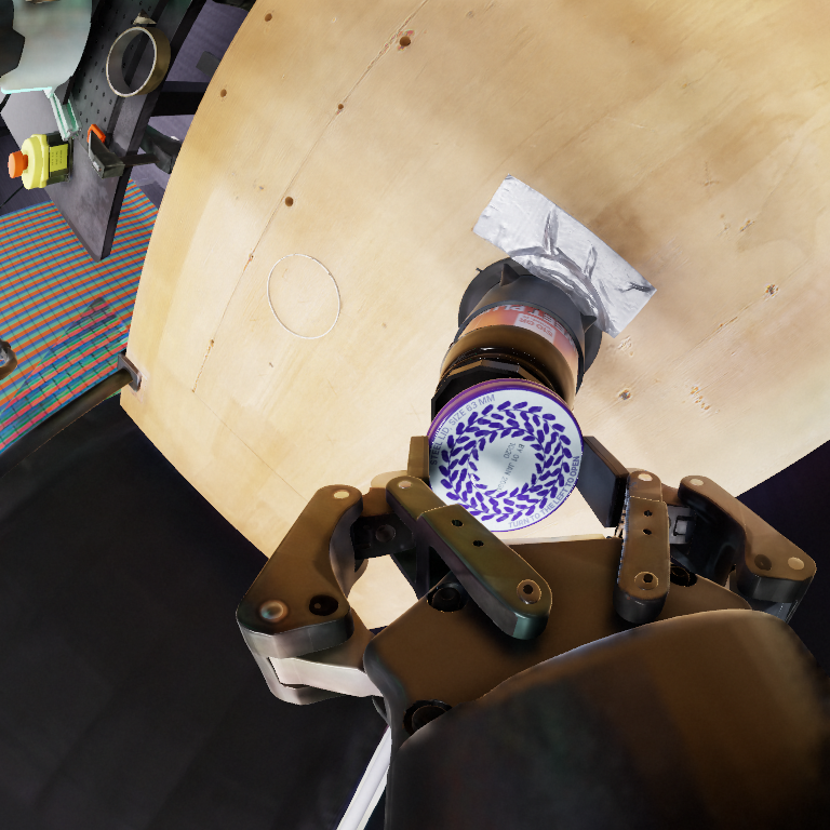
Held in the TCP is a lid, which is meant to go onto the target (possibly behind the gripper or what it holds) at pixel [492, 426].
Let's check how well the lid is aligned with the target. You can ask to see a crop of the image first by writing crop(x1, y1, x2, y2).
crop(350, 310, 620, 580)
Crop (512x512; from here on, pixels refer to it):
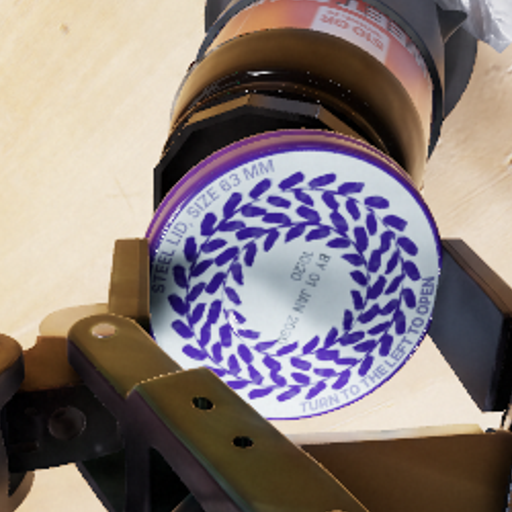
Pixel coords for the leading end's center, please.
[291, 278]
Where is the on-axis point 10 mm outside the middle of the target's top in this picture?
[259, 245]
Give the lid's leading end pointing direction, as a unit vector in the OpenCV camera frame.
[0.02, -0.35, 0.94]
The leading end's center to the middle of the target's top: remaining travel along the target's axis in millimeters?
17 mm
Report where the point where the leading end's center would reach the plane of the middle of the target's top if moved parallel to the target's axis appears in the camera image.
[305, 235]
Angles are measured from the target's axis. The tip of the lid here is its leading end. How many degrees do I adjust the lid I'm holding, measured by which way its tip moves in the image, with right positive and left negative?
17.3°
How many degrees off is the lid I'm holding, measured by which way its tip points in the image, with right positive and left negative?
-17.3°
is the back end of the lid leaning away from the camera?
no
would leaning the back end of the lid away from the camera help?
yes
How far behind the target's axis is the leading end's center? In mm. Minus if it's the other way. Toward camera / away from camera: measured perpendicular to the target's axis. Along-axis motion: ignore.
1
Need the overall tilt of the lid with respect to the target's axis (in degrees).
24.3 degrees
